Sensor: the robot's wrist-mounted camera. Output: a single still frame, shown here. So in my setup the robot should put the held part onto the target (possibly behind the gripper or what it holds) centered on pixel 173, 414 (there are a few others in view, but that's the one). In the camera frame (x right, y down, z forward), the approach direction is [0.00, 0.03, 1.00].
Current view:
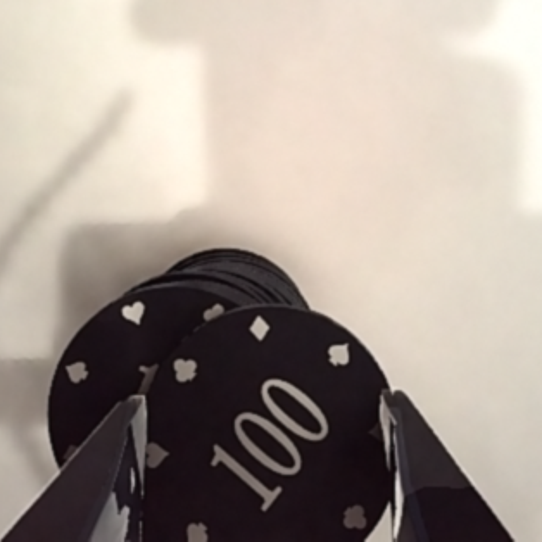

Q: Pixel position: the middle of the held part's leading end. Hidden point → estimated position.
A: [270, 435]
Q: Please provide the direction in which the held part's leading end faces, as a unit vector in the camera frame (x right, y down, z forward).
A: [-0.01, 0.11, 0.99]
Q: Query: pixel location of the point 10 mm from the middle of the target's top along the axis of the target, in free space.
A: [157, 445]
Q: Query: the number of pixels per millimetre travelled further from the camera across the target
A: 6.7
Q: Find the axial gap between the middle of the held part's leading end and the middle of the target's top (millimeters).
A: 2 mm
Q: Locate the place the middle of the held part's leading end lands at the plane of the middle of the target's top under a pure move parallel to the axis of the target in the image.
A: [271, 429]
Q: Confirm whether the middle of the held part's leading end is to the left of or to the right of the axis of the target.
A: right
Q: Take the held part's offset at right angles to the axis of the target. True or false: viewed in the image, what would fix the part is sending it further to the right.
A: False
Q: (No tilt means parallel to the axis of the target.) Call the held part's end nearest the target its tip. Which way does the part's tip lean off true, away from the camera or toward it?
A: Away
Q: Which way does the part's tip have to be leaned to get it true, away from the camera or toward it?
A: Toward
